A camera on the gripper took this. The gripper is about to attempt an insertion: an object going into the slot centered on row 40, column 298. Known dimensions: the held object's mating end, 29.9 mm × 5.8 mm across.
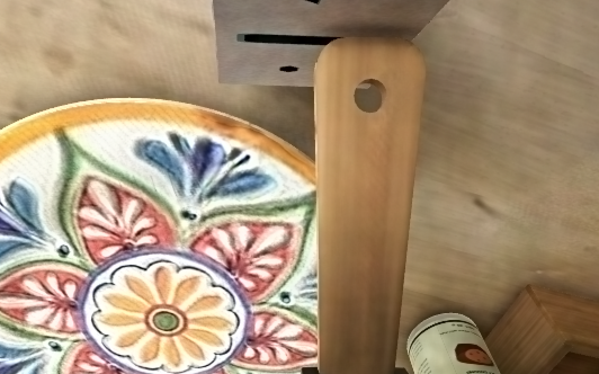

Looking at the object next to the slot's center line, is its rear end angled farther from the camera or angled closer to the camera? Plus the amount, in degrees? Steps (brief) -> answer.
If it were straight, the object would be seen about 72° from end-on
It's seen about 75° from end-on
Its rear end leans 75 - 72 = 3° farther from the camera, so its leading end points closer to the camera
So: 3° farther

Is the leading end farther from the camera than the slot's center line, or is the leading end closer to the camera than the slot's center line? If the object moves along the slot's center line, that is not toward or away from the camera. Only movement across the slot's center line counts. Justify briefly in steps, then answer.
Leading end at (371, 40), slot at (298, 40)
Gap along the axis ≈ 2.1 mm
Pushed straight in, it lands at (371, 31)
Its miss has a component of 6.9 px closer to the camera
Scale that way ≈ 1.31 px/mm
Offset = 6.9 / 1.31 = 5.3 mm
So: Closer

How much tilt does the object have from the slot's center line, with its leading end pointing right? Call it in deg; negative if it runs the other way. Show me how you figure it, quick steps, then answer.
Leading end at (371, 40)
50 mm back along its center line: (359, 230)
If it were straight, that would be at (360, 230)
The difference has a component of 0.0 px left
At about 3.49 px/mm, that's 0.0 / 3.49 = 0.0 mm
Its rear end leans asin(0.0 / 50) = 0° that way
So: 0

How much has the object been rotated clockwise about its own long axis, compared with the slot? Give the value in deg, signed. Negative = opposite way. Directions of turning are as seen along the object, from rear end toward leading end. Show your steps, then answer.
Across its leading end, its midline runs from (328, 39) to (413, 41)
Matched to the slot, that would run from (328, 38) to (413, 41)
So it's rolled about 1° counterclockwise
So: -1

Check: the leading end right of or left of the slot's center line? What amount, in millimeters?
19.7 mm right

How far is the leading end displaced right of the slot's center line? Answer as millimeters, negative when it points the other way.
19.7
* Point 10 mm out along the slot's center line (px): (297, 78)
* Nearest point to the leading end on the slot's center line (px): (298, 48)
